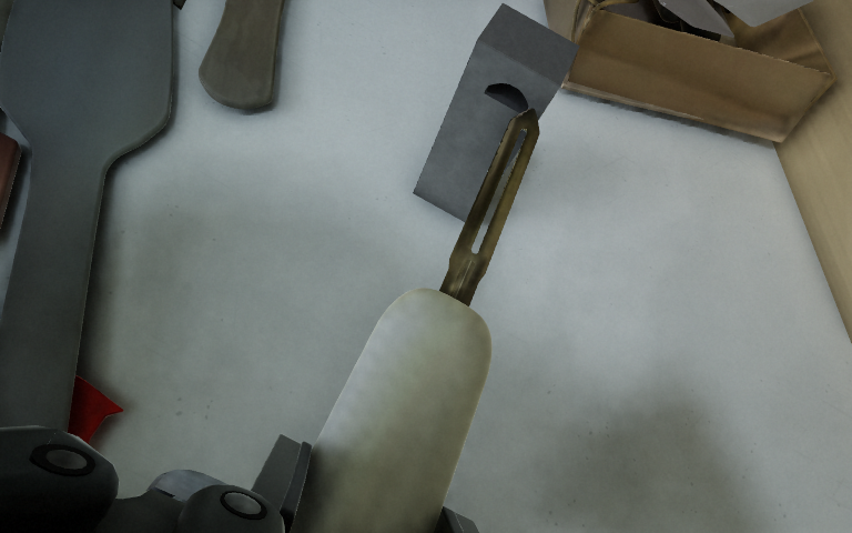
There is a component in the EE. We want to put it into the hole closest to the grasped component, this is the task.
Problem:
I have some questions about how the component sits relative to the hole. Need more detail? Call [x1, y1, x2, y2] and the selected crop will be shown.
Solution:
[440, 10, 600, 170]
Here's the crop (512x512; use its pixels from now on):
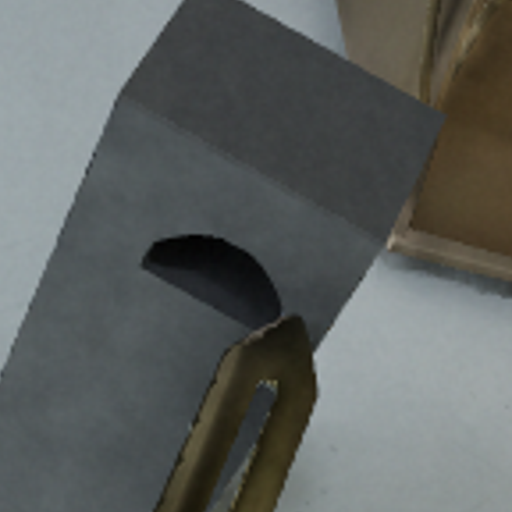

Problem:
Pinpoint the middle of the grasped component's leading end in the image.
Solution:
[297, 317]

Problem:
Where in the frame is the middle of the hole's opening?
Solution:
[219, 274]

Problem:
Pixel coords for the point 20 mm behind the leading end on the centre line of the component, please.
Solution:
[230, 471]

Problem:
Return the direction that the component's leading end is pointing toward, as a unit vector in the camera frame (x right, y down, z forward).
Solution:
[0.39, -0.82, 0.43]

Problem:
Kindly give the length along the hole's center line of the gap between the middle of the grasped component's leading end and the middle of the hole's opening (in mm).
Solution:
1 mm

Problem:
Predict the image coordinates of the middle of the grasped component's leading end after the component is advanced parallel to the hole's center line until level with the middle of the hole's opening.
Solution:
[300, 310]

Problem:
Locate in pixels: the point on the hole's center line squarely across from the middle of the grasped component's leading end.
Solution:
[216, 281]

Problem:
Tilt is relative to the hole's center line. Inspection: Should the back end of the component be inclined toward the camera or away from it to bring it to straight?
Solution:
The back end should be inclined 7° toward the camera.

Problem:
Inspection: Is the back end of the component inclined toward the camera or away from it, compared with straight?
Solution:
The back end is inclined 7° away from the camera.
